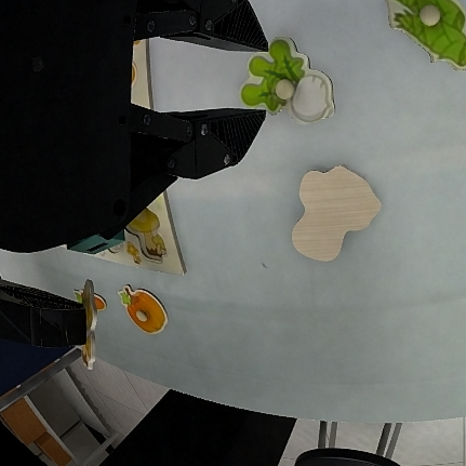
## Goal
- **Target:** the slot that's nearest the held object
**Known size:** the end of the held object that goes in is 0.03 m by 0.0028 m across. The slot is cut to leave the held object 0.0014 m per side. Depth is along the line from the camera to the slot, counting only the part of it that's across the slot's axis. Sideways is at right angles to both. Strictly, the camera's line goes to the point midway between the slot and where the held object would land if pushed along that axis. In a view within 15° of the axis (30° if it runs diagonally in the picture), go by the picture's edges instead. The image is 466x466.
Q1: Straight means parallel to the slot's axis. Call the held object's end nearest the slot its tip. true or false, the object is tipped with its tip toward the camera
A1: false
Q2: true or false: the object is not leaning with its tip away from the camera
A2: false
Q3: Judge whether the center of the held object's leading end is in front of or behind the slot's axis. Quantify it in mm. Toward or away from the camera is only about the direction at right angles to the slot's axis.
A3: Hard to tell from this view: probably between 20.0 mm in front and 5.0 mm in front. A closer look or another angle would help.
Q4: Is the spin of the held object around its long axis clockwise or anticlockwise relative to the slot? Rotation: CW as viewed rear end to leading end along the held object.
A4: anticlockwise
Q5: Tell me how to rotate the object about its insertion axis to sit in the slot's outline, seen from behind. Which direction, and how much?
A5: Clockwise, 12 degrees
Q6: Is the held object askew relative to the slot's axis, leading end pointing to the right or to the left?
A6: right
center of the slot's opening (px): (97, 247)
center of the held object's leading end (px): (88, 280)
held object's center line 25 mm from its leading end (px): (87, 311)
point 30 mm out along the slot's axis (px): (101, 284)
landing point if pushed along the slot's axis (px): (84, 243)
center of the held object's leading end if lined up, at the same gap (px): (100, 282)
